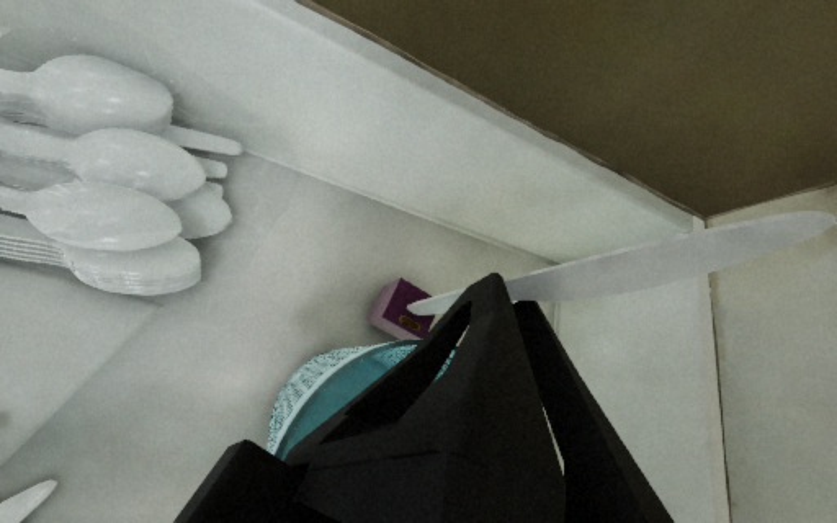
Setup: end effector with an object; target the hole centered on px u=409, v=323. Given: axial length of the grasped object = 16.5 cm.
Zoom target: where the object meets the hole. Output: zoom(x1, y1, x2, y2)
zoom(350, 240, 520, 410)
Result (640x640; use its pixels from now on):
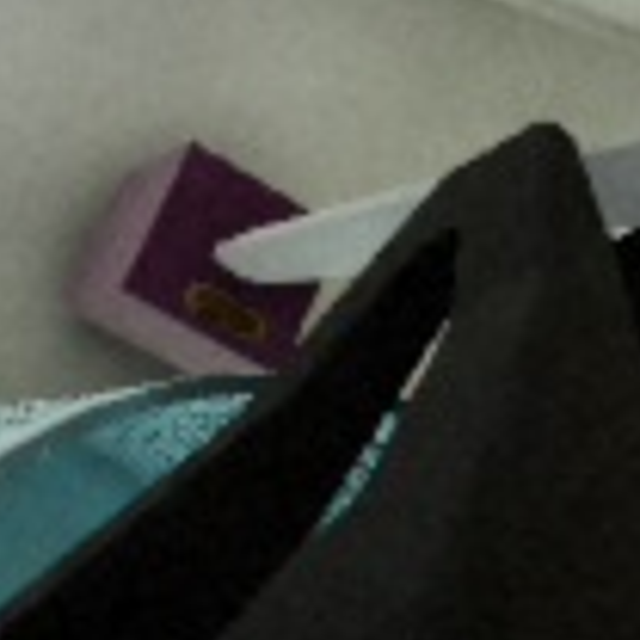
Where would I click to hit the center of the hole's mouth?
(226, 312)
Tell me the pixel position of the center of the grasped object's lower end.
(234, 265)
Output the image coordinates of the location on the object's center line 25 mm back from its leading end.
(304, 251)
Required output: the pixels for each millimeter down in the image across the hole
6.6
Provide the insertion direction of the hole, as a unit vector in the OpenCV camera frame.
[-0.41, 0.21, 0.89]
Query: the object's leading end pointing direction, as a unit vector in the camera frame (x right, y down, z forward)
[-0.40, 0.20, 0.89]
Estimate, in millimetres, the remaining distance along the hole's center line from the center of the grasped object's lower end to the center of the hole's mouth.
0.6 mm
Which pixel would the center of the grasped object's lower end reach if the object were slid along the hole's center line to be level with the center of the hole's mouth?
(233, 265)
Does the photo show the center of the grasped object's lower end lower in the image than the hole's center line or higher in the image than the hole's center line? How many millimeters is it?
6.8 mm higher
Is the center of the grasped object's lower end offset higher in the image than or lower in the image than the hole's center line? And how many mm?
6.8 mm higher
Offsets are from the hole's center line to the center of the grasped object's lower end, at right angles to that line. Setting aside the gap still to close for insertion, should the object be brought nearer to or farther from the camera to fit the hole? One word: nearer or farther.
nearer
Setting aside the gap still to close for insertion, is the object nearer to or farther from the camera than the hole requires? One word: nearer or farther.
farther
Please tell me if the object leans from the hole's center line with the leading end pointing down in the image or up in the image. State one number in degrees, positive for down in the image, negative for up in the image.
-1
